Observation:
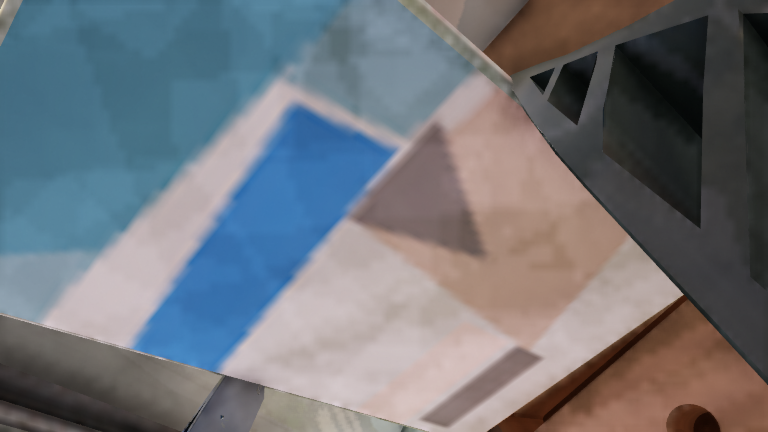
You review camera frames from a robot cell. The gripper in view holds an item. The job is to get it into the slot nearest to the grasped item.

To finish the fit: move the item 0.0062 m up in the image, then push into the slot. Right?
Not yet. Swing the item's back end 2 degrees down in the image and 15 degrees towards the camera, pivoting on its leading end. Roll it 8 degrees counterclockwise, as seen from its back end. Then make that move, and guide it straight in.

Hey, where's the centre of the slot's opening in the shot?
(607, 338)

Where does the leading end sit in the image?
(574, 355)

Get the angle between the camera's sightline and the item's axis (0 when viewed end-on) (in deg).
34 degrees

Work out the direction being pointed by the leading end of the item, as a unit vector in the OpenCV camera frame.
[0.73, 0.41, 0.54]

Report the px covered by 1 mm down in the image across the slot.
4.4

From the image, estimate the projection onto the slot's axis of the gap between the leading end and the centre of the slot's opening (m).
0.0142 m

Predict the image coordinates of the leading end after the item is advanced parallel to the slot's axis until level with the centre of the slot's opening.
(595, 363)

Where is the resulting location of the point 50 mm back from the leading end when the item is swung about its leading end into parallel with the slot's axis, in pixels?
(454, 310)

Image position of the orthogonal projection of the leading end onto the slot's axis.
(587, 327)
